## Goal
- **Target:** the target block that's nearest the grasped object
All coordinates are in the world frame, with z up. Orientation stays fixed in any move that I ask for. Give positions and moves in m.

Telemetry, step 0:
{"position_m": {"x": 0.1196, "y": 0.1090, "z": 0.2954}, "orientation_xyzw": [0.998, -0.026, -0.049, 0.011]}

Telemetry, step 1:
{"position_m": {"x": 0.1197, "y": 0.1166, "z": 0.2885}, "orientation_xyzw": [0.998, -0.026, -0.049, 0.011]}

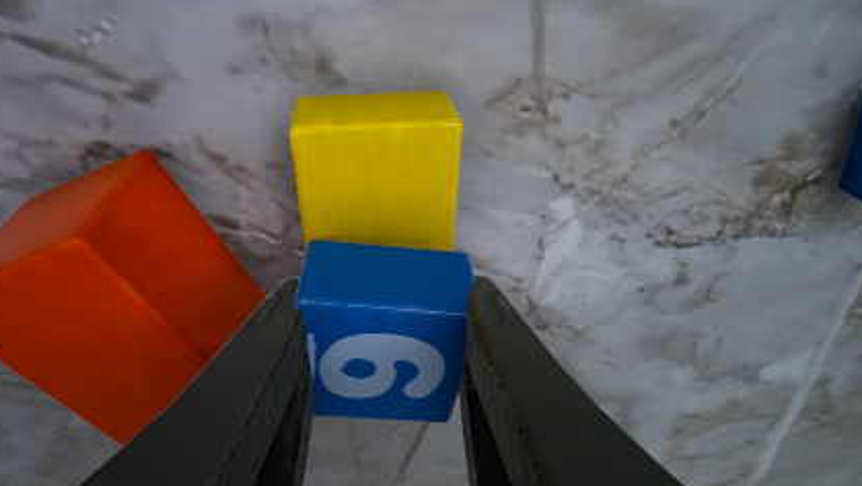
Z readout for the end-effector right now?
0.2885
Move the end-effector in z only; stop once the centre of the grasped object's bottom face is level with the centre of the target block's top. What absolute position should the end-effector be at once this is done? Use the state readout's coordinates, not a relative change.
{"x": 0.1197, "y": 0.1166, "z": 0.2818}
